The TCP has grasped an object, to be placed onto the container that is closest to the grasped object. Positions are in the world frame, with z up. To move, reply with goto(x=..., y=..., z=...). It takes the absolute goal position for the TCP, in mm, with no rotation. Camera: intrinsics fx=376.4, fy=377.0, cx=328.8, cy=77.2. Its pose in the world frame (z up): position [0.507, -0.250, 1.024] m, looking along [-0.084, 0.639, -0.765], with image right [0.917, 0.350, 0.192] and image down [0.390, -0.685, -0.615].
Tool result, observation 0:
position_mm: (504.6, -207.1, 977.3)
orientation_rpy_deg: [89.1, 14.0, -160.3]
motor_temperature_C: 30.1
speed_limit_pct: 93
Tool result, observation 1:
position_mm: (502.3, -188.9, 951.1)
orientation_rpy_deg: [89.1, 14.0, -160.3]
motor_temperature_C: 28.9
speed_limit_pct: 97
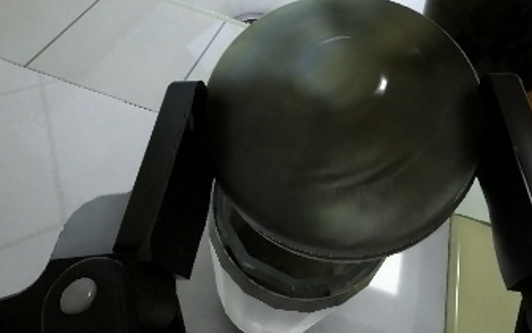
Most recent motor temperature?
28.9 C
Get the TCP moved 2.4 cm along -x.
goto(x=478.3, y=-188.9, z=951.1)
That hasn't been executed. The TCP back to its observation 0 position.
goto(x=504.6, y=-207.1, z=977.3)
